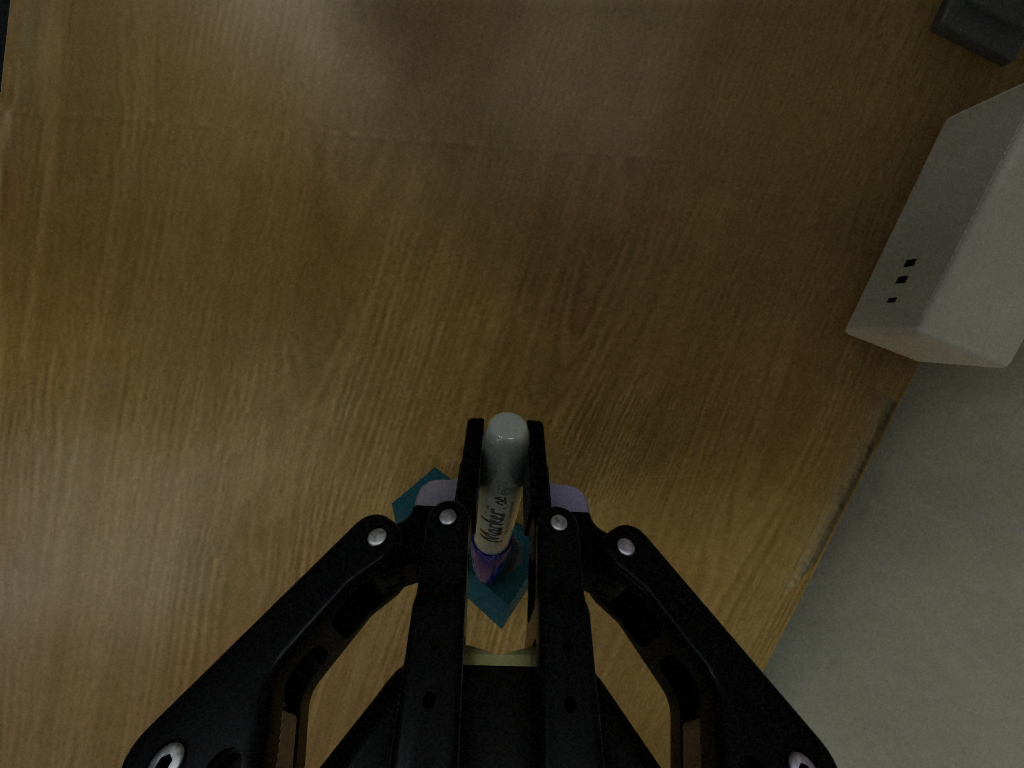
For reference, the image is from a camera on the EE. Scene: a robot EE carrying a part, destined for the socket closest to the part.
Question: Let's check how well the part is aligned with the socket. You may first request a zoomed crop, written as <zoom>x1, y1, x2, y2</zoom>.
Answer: <zoom>390, 490, 540, 640</zoom>
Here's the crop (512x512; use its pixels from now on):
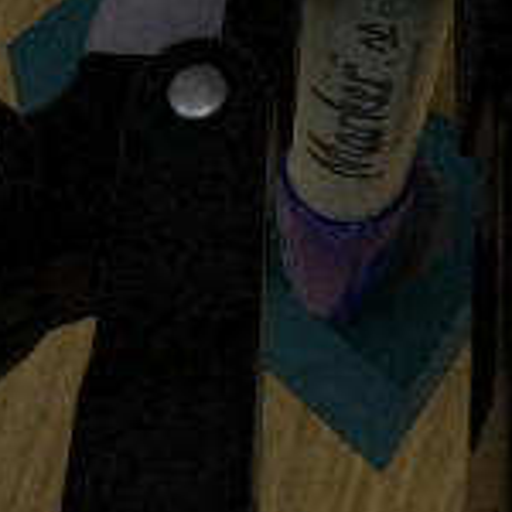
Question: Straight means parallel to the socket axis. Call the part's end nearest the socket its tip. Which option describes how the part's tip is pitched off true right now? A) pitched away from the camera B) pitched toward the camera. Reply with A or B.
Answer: A
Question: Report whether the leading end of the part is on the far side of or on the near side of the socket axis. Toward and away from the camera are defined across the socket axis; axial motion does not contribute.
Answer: Near side
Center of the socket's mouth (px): [373, 207]
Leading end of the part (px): [331, 272]
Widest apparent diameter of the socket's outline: 139 px
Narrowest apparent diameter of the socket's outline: 134 px
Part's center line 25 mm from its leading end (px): [340, 211]
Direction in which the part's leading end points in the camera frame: [-0.10, 0.75, 0.65]
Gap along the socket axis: 3 mm
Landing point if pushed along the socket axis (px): [330, 278]
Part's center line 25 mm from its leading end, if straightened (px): [341, 206]
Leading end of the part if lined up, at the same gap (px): [374, 201]
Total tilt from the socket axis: 2 deg
